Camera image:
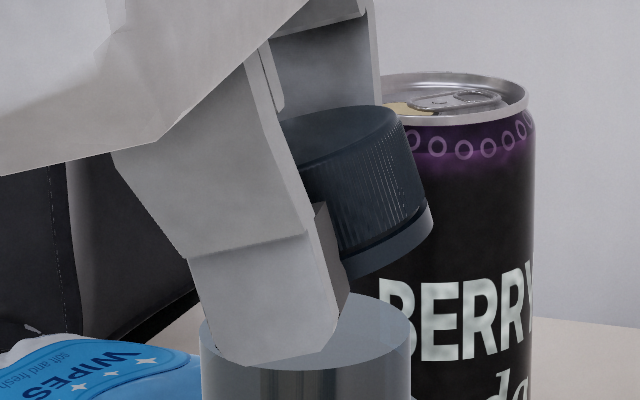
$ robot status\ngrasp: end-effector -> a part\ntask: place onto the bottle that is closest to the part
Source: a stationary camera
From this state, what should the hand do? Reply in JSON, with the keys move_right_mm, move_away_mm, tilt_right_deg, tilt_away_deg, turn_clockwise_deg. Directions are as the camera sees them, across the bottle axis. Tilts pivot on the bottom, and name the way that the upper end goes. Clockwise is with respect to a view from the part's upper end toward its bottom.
{"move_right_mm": -2.1, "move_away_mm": -13.0, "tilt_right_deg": 15, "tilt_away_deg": -3, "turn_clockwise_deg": 0}
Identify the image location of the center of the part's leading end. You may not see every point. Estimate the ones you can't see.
(316, 254)
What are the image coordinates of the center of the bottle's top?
(304, 327)
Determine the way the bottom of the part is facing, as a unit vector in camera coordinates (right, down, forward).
[0.29, 0.93, 0.25]
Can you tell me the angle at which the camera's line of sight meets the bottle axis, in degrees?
68 deg
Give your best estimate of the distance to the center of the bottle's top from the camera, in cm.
23.6 cm
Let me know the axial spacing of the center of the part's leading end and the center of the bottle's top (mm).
7.3 mm
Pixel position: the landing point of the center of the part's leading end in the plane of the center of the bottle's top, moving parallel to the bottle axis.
(317, 296)
